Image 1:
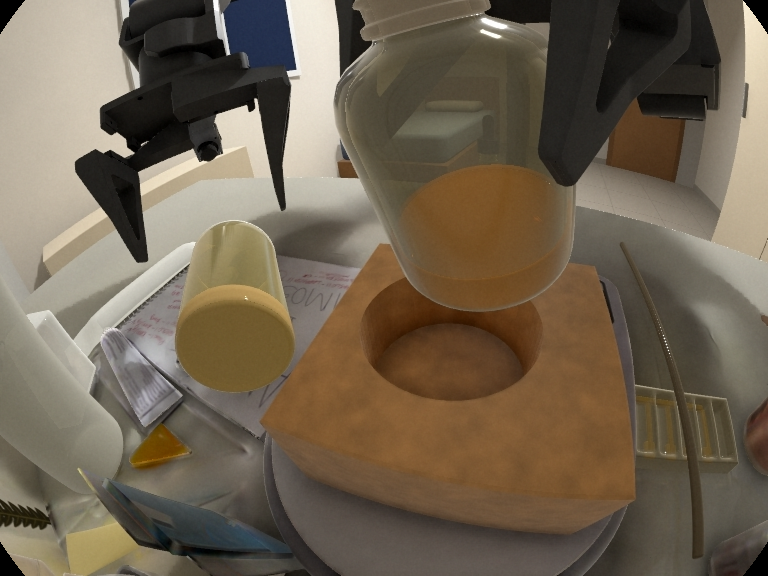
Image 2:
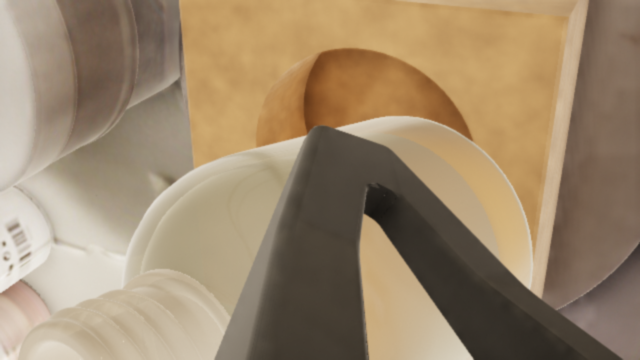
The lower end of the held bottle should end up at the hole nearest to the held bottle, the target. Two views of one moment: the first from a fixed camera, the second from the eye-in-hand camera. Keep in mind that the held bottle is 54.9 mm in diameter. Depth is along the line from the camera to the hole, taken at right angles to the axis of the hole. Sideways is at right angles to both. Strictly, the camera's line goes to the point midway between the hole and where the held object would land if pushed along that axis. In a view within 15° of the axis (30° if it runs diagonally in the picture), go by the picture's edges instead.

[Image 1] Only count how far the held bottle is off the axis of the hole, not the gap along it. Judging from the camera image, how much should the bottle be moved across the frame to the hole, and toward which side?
9 mm toward the left
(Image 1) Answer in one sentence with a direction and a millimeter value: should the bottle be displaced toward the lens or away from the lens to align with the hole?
It should be displaced 19 mm toward the lens.
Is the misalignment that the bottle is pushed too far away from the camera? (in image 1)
Yes
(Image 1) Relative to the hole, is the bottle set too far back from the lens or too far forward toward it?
Too far back from the lens, 19 mm.
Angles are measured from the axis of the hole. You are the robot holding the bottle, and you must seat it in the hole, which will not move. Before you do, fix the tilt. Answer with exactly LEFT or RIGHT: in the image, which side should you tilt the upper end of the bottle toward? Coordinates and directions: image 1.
RIGHT
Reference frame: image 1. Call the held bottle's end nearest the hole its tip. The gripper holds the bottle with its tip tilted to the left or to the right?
The tip is tilted to the right.
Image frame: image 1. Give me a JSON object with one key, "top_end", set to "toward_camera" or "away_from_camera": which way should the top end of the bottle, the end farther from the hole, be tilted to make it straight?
{"top_end": "away_from_camera"}
